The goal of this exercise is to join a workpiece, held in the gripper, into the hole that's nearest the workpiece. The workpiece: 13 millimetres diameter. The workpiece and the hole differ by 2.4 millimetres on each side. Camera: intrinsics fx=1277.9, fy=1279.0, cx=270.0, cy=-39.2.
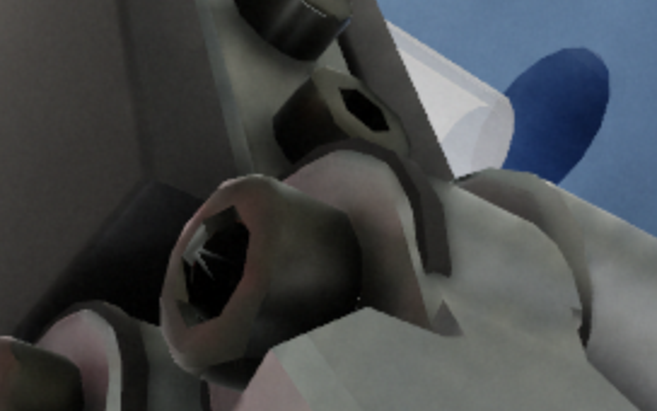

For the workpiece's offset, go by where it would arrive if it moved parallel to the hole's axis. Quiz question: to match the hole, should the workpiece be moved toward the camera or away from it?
Away from it
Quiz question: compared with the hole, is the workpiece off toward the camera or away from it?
Toward it
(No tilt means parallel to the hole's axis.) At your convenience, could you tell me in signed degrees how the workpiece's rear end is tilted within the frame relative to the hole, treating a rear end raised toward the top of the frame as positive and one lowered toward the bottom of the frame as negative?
-4°
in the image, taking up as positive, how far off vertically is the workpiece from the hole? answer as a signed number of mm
-6.1 mm
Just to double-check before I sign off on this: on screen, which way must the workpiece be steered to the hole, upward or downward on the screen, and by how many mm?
Upward, 6.1 mm
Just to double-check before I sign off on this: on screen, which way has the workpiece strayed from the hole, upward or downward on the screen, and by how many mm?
Downward, 6.1 mm
